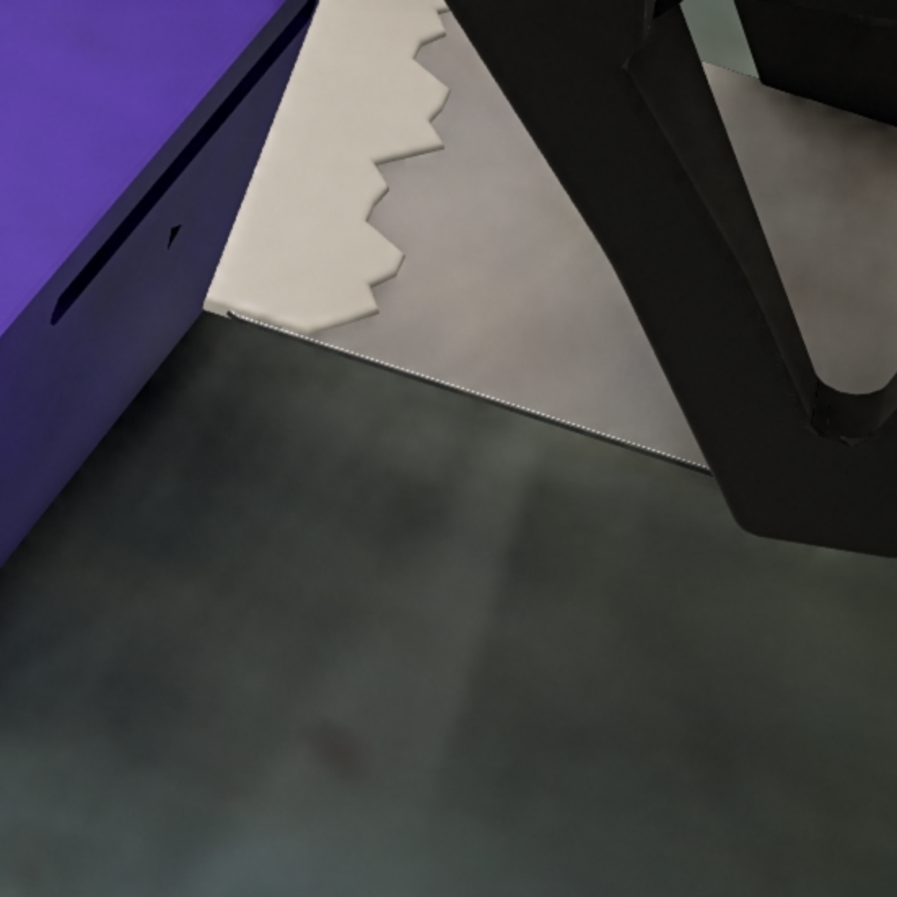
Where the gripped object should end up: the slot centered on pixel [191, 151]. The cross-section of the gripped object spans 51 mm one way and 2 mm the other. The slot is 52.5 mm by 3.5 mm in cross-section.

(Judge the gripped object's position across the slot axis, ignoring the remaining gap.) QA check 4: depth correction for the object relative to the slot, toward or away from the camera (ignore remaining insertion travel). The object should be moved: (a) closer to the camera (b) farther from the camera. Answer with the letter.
b

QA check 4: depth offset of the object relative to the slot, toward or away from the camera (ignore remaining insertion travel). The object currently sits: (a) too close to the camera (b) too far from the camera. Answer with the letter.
a

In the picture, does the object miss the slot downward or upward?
It misses upward in the picture.

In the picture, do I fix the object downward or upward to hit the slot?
Fix it downward in the picture.

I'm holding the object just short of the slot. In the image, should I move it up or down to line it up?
down

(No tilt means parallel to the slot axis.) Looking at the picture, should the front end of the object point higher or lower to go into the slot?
higher

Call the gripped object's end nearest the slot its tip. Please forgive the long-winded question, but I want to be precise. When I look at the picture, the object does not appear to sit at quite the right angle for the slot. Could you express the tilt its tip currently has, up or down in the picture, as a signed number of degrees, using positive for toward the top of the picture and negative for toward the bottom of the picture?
-7°

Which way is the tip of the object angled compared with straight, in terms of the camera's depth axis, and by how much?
Toward the camera, 11°
